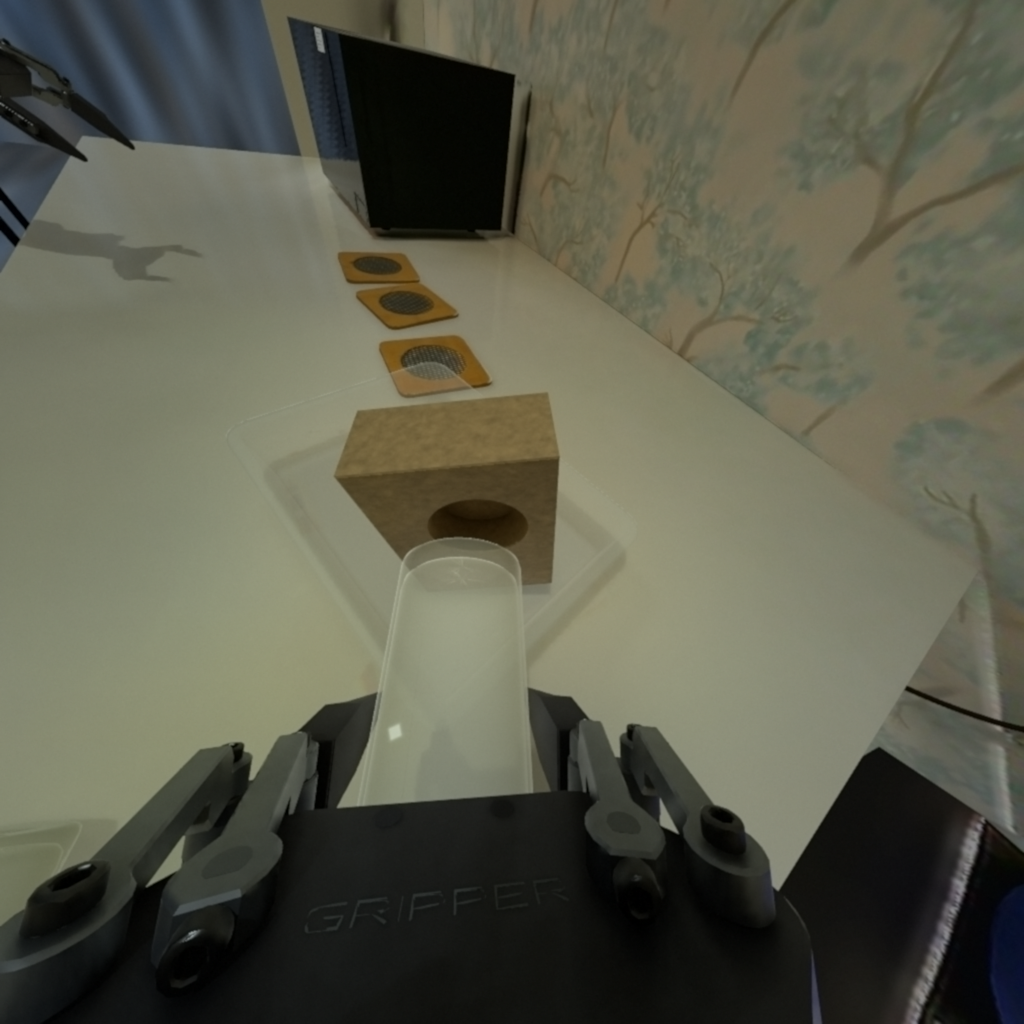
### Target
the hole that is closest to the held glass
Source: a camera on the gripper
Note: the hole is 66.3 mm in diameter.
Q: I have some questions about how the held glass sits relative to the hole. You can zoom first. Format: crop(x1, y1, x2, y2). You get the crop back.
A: crop(250, 420, 790, 960)
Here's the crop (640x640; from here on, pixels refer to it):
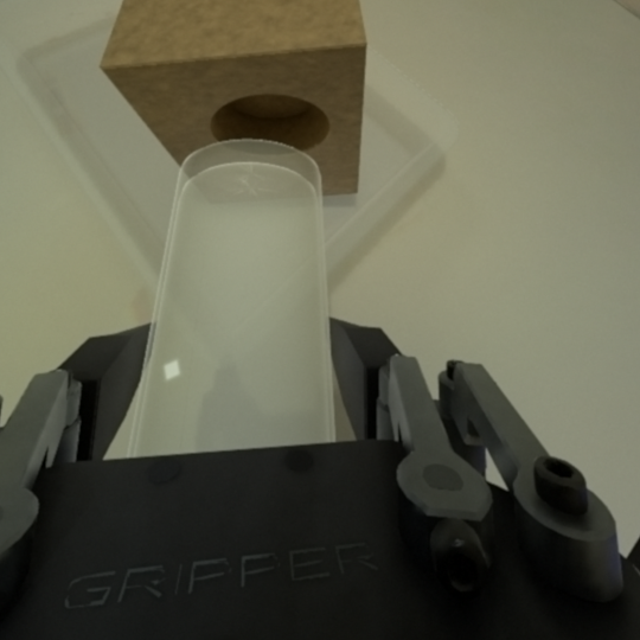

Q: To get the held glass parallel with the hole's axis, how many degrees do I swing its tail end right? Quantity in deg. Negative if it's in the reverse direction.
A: 1

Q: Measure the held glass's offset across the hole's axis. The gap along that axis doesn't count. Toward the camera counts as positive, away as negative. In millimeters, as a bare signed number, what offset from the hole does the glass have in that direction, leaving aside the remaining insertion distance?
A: 22

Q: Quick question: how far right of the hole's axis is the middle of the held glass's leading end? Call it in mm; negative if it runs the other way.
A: -9

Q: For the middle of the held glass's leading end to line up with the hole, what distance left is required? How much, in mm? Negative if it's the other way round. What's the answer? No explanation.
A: -9

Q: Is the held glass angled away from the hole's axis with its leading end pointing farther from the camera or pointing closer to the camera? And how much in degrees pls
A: 1 degree farther
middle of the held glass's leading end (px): (252, 171)
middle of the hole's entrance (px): (270, 129)
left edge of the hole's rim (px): (210, 128)
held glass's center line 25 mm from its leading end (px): (248, 225)
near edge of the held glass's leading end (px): (251, 136)
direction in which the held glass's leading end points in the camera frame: [-0.04, -0.81, 0.58]
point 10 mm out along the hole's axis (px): (270, 145)
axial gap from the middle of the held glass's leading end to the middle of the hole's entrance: 37 mm
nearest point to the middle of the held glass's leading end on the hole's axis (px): (269, 190)
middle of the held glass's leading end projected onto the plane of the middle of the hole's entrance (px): (255, 106)
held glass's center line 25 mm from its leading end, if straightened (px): (249, 225)
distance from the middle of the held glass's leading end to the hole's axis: 24 mm
